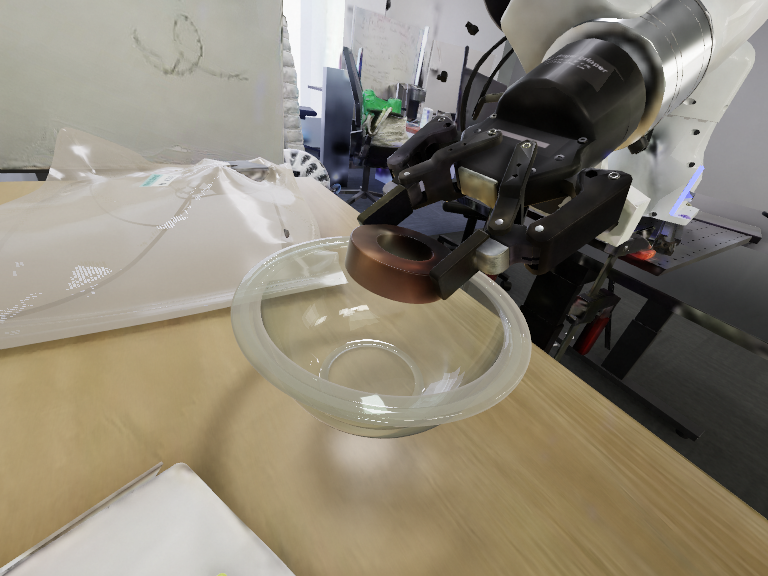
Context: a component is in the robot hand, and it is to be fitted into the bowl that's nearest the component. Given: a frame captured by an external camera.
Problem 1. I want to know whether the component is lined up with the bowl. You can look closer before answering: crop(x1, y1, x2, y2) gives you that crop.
crop(100, 90, 570, 560)
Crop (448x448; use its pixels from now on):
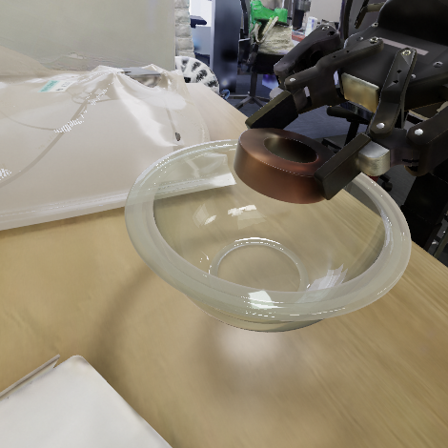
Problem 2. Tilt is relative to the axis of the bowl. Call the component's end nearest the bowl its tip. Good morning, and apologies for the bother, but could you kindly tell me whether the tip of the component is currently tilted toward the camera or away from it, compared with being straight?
Toward
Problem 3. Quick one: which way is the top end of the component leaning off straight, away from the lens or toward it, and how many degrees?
Away from the lens, 3°
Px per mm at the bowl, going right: 1.5
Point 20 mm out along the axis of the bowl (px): (277, 168)
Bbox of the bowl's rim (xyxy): [142, 142, 395, 295]
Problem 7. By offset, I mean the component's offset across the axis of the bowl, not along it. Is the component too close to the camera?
No.
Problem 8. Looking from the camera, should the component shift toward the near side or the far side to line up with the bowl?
Near side
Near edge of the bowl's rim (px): (253, 292)
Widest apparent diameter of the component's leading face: 102 px
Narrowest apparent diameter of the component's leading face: 46 px
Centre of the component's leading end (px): (282, 174)
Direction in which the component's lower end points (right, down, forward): [-0.24, 0.83, 0.49]
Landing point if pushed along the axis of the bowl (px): (279, 191)
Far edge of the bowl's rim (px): (282, 145)
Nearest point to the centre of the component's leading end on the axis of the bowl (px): (276, 177)
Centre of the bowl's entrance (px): (273, 194)
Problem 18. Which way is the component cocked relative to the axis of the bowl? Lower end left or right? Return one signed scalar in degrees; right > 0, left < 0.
-6
